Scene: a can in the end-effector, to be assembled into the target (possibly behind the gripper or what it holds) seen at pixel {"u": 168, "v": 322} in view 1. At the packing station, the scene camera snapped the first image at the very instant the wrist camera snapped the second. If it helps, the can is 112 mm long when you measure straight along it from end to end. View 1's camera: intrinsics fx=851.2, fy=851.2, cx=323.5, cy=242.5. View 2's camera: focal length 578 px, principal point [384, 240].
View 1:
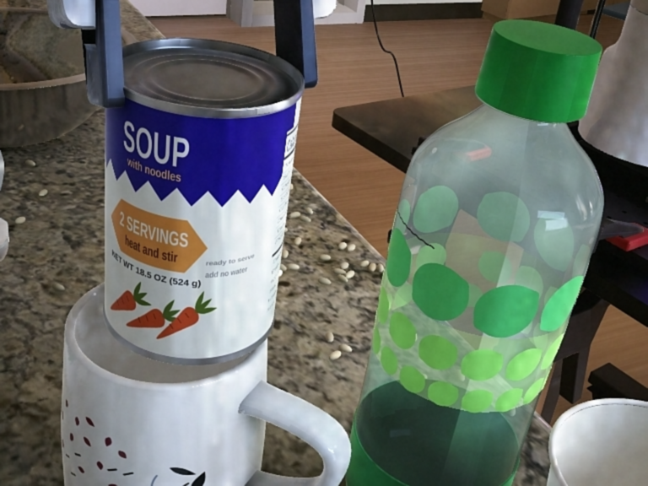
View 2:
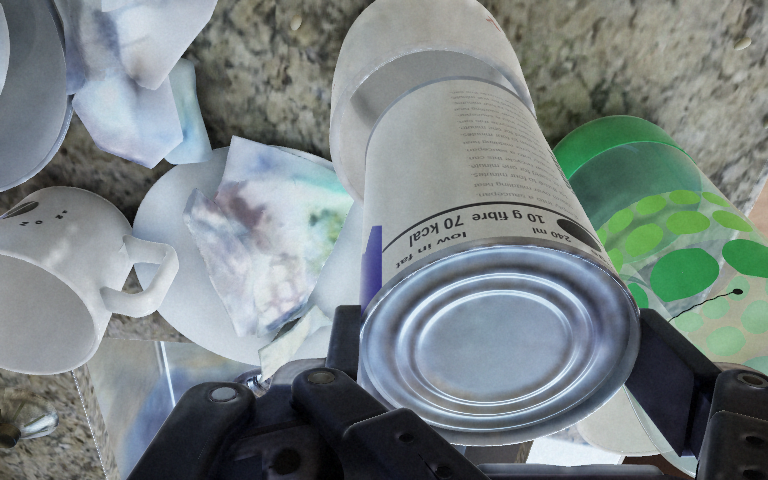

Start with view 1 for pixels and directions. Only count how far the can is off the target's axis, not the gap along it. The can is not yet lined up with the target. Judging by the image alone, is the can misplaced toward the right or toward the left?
Toward the right

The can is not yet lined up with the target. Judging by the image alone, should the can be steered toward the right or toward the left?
Toward the left
